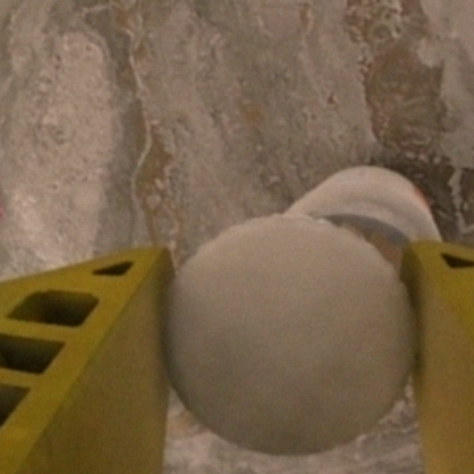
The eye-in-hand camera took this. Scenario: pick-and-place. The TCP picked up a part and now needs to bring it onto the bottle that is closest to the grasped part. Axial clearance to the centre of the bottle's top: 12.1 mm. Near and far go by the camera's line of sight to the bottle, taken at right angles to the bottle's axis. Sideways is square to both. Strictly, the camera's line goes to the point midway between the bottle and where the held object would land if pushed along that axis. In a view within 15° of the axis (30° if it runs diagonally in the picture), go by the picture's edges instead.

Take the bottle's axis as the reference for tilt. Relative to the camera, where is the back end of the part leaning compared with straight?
Toward the camera
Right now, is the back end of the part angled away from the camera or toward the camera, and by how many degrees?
Toward the camera, 12 degrees
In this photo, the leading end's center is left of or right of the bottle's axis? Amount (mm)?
left, 8 mm
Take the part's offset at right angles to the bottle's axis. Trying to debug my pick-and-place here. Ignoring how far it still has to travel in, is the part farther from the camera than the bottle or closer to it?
Farther
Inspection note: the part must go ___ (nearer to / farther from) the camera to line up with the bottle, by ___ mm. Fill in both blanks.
Nearer to, 5 mm
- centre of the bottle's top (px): (346, 298)
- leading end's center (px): (288, 324)
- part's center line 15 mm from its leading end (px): (287, 343)
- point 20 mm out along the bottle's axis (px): (334, 333)
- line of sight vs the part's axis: 12°
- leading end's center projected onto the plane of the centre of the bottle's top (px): (299, 305)
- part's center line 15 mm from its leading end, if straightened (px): (270, 355)
